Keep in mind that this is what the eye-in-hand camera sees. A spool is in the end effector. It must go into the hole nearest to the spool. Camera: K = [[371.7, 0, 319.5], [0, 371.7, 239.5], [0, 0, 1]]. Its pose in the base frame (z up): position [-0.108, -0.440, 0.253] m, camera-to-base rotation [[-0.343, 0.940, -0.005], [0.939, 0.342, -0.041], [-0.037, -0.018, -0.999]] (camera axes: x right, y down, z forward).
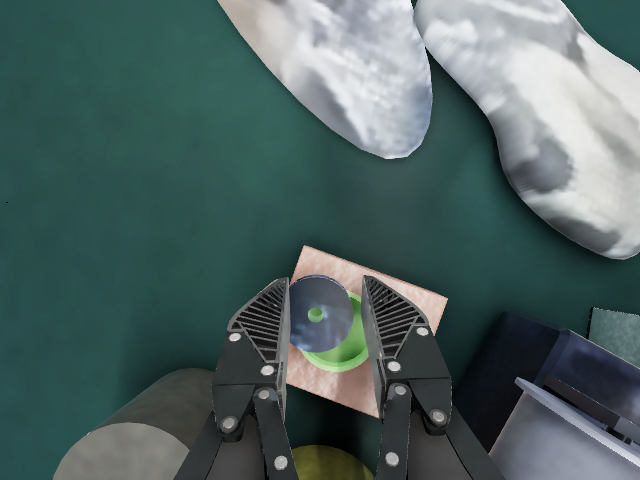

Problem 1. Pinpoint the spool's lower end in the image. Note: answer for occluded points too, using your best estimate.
(316, 309)
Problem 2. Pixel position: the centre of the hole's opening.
(336, 330)
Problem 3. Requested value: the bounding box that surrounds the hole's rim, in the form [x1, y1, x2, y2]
[300, 293, 372, 367]
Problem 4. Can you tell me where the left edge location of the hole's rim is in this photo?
(299, 330)
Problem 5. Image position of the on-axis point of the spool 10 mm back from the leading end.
(315, 313)
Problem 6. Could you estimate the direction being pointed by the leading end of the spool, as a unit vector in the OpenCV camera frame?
[0.02, -0.02, 1.00]
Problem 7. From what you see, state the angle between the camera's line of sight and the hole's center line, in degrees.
13
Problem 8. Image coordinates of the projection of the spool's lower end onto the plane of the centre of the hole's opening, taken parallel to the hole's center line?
(316, 307)
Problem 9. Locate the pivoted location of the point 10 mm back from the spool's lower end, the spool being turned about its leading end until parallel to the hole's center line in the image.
(315, 312)
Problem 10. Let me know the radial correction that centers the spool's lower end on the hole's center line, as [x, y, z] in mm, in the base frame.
[8.9, 15.5, 0.0]
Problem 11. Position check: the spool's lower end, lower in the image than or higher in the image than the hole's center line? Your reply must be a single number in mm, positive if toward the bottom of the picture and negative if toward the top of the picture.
-13.7
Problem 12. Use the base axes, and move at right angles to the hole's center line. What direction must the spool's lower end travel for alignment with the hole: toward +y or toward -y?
+y
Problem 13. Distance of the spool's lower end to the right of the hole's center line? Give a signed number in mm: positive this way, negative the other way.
-11.5
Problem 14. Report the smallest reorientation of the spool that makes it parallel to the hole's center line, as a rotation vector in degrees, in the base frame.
[2, -2, 0]
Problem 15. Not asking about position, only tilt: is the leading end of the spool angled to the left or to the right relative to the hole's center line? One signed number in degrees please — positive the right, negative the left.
-1
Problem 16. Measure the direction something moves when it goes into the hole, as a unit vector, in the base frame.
[0.00, 0.00, -1.00]
